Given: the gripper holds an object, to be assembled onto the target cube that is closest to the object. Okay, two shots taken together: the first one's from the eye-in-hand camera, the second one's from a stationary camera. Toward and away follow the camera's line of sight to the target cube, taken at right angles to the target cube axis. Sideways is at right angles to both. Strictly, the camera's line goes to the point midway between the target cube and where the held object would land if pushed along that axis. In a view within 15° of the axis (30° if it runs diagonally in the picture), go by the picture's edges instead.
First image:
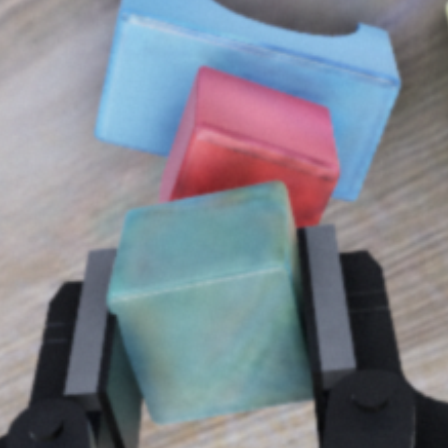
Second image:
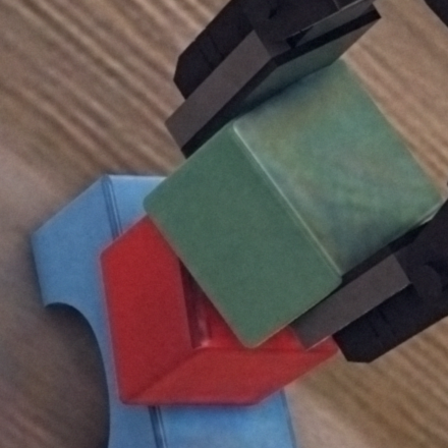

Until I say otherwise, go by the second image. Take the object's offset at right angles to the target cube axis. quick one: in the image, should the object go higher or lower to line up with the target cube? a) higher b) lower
b

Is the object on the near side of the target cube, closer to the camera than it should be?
Yes

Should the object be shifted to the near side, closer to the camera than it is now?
No

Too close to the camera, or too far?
Too close.

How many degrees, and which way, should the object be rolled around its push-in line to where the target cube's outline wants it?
32.6° clockwise.

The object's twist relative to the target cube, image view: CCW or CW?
CCW

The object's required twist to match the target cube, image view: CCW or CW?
CW

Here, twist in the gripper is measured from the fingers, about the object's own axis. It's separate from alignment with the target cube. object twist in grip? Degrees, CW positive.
-5.5°
